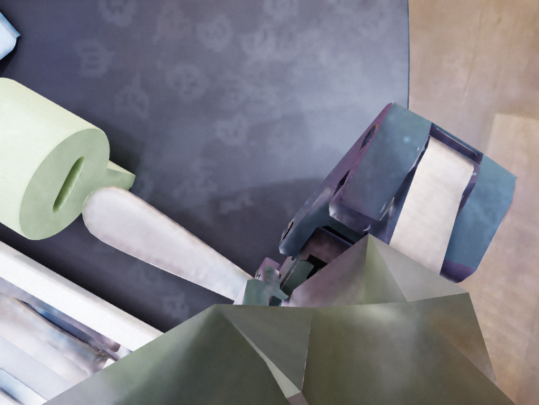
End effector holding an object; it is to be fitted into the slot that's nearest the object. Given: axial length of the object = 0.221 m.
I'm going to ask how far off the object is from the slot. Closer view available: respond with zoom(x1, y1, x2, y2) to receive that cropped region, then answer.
zoom(0, 70, 230, 300)
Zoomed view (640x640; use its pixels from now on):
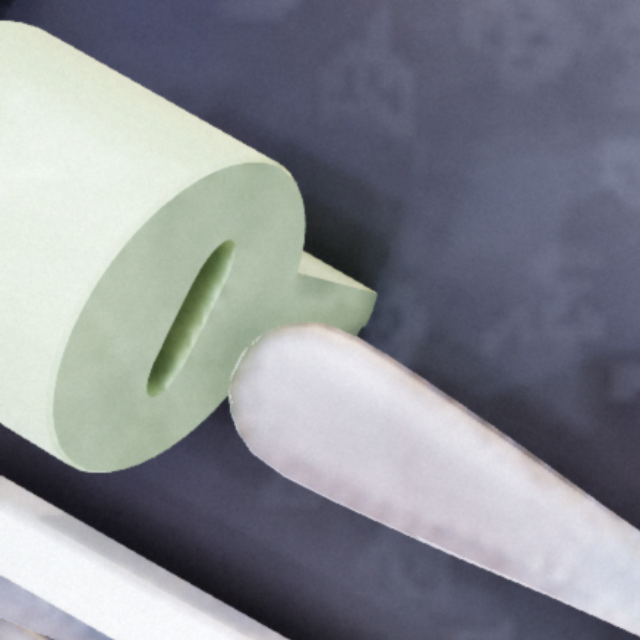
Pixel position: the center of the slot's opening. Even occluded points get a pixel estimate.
(191, 319)
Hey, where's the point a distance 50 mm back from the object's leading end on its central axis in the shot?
(567, 547)
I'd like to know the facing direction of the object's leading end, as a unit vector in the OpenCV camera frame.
[-0.87, -0.50, -0.04]
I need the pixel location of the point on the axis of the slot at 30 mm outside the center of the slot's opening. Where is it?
(385, 433)
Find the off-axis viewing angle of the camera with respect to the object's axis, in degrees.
74 deg
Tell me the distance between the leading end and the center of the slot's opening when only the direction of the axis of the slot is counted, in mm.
6.0 mm
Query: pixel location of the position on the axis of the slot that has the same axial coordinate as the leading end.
(229, 341)
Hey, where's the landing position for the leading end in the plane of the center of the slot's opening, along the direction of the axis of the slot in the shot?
(201, 338)
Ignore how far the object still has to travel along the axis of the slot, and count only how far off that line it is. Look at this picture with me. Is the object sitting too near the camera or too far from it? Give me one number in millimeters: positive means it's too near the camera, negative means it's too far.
-5.3 mm
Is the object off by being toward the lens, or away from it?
Away from the lens, 5.3 mm.
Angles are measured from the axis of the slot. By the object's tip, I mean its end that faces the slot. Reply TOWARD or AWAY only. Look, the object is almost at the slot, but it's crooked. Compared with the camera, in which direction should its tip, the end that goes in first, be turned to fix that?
AWAY
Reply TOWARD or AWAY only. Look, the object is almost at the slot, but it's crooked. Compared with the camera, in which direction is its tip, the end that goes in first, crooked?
TOWARD
